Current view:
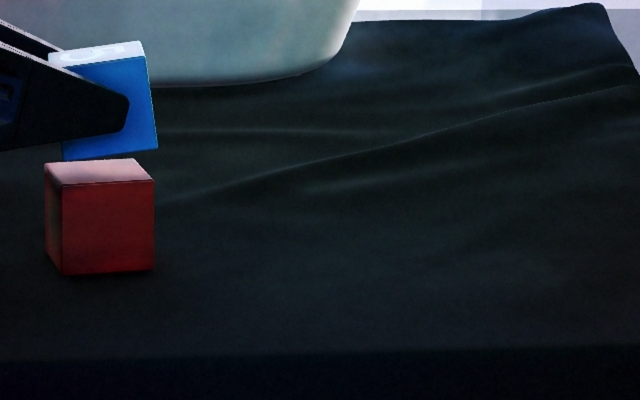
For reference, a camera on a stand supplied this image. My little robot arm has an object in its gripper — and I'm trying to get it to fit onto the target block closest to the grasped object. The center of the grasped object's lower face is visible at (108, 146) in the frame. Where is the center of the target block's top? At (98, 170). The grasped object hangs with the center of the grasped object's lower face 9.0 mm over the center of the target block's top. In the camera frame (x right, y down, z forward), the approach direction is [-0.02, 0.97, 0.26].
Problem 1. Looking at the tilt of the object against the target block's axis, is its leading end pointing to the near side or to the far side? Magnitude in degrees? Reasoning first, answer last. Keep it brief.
Leading end at (108, 146)
20 mm back along its center line: (100, 84)
If it were straight, that would be at (108, 84)
The difference has a component of 0.3 px to the far side
At about 0.68 px/mm, that's 0.3 / 0.68 = 0.4 mm
Its top leans asin(0.4 / 20) = 1° that way, so its leading end points to the near side
Answer: near side, 1°

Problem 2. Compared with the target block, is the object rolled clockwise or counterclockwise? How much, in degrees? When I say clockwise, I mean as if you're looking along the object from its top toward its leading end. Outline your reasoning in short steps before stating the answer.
Across its leading end, its midline runs from (62, 152) to (155, 139)
Matched to the target block, that would run from (62, 154) to (154, 137)
So it's rolled about 9° clockwise
Answer: clockwise, 9°

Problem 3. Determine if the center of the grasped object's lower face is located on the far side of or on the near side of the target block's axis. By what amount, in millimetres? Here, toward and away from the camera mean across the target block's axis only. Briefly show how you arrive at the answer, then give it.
Leading end at (108, 146), target block at (98, 170)
Gap along the axis ≈ 9.0 mm
Pushed straight on, it lands at (108, 173)
Its miss has a component of 2.7 px to the near side
Scale that way ≈ 0.78 px/mm
Offset = 2.7 / 0.78 = 3.5 mm
Answer: near side, 3.5 mm

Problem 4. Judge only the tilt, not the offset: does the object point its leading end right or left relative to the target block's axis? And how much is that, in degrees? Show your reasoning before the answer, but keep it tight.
Leading end at (108, 146)
20 mm back along its center line: (100, 84)
If it were straight, that would be at (108, 84)
The difference has a component of 8.7 px left
At about 3.18 px/mm, that's 8.7 / 3.18 = 2.7 mm
Its top leans asin(2.7 / 20) = 8° that way, so its leading end points right
Answer: right, 8°

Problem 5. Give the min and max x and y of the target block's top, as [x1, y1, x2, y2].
[43, 157, 155, 185]

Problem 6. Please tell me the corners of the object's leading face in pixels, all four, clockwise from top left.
(60, 143), (152, 129), (158, 149), (63, 162)

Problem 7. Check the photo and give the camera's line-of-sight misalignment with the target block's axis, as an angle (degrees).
76°

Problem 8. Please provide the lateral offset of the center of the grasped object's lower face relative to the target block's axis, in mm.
4.8 mm

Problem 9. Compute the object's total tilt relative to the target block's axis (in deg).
8°
